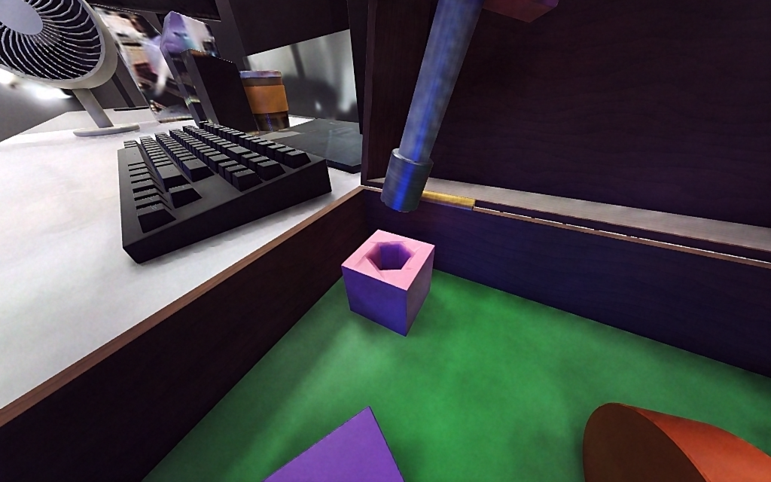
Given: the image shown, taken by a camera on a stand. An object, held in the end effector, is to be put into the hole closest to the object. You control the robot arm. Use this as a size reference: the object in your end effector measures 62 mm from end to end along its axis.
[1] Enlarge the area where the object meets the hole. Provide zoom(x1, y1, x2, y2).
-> zoom(190, 0, 580, 390)
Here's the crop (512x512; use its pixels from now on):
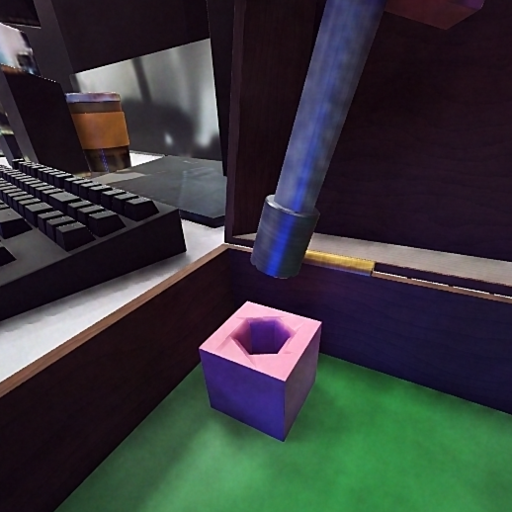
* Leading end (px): (274, 265)
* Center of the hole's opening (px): (262, 334)
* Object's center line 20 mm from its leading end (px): (303, 172)
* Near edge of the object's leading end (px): (275, 278)
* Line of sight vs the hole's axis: 50.6°
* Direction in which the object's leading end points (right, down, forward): [-0.23, 0.77, 0.59]

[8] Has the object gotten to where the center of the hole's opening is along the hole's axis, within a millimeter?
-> No
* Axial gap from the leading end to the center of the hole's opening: 22.7 mm
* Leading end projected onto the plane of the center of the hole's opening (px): (274, 341)
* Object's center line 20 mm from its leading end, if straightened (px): (274, 169)

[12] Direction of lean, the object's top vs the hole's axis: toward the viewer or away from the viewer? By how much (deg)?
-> 1.4° toward

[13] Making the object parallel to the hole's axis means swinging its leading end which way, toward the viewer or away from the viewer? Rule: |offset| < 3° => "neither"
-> neither

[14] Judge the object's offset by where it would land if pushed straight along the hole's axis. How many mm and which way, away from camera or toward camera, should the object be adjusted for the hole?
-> 3.0 mm away from the camera.

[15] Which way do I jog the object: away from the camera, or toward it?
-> away

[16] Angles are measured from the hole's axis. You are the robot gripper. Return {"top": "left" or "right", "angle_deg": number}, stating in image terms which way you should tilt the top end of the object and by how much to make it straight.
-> {"top": "left", "angle_deg": 15.8}

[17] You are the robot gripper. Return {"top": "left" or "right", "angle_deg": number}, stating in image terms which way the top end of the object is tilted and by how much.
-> {"top": "right", "angle_deg": 15.8}
